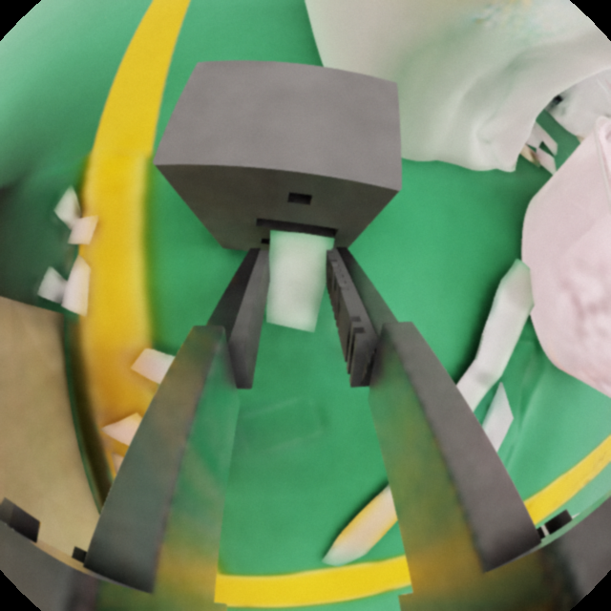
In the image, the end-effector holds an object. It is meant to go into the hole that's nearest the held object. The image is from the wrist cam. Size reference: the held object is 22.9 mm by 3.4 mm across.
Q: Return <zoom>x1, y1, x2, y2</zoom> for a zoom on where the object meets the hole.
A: <zoom>230, 190, 390, 350</zoom>
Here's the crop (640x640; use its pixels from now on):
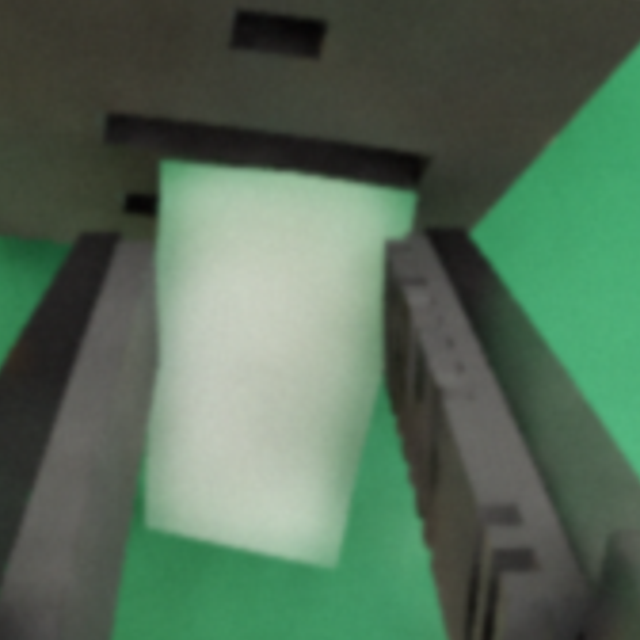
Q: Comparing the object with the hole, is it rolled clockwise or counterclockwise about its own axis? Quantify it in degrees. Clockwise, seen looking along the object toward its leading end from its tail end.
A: counterclockwise, 7°
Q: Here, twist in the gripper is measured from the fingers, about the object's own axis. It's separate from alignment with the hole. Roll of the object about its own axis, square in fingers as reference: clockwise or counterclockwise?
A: counterclockwise
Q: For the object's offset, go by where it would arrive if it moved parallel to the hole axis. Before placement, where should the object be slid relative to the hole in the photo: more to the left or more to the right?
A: It should be slid more to the left.
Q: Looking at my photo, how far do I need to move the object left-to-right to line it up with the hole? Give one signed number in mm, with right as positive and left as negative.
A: -3 mm
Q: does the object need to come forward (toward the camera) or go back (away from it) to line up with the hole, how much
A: forward, 5 mm
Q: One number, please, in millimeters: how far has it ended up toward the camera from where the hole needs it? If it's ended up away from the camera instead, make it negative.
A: -5 mm
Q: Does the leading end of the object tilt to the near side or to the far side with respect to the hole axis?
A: near side
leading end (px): [290, 173]
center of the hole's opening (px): [261, 148]
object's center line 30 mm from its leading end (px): [243, 501]
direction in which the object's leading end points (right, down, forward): [0.14, -0.98, -0.15]
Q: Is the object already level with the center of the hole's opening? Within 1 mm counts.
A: yes
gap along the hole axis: 0 mm
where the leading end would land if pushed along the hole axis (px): [290, 169]
